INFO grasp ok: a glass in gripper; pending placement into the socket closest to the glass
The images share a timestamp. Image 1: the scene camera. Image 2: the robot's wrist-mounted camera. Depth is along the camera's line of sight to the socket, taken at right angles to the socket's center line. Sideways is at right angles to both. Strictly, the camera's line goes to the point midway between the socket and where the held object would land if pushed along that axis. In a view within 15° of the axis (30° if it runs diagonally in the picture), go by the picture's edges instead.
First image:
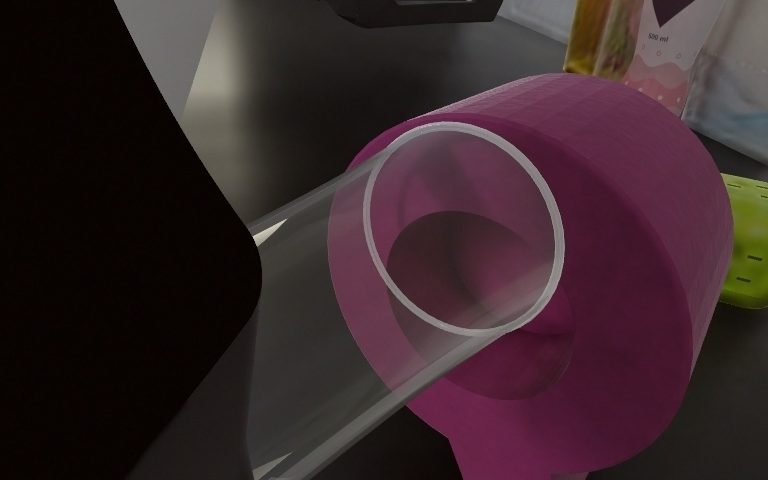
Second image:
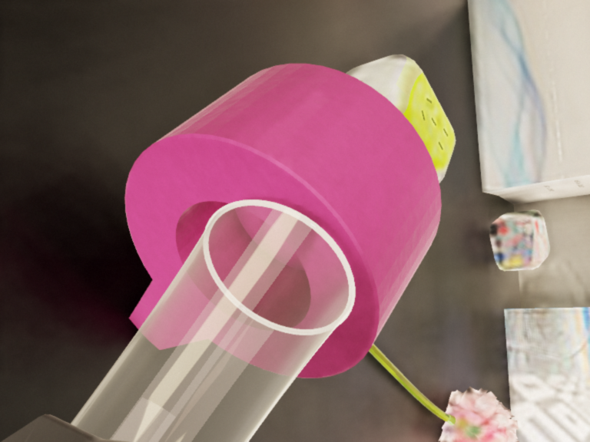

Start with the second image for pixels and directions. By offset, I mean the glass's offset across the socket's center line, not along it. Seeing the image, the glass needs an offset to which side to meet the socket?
The left
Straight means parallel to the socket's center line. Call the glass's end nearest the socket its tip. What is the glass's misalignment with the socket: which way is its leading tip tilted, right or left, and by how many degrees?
Left, 3 degrees
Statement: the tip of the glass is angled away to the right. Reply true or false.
false
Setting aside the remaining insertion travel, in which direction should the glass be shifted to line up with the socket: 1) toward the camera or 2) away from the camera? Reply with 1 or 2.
2
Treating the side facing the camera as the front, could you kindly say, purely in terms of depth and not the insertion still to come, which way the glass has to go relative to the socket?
Toward the back
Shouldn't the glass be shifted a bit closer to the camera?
No
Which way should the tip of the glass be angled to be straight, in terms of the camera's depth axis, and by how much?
Toward the camera, 3°
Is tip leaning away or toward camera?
away
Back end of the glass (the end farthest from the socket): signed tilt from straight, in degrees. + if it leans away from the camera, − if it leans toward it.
-3°
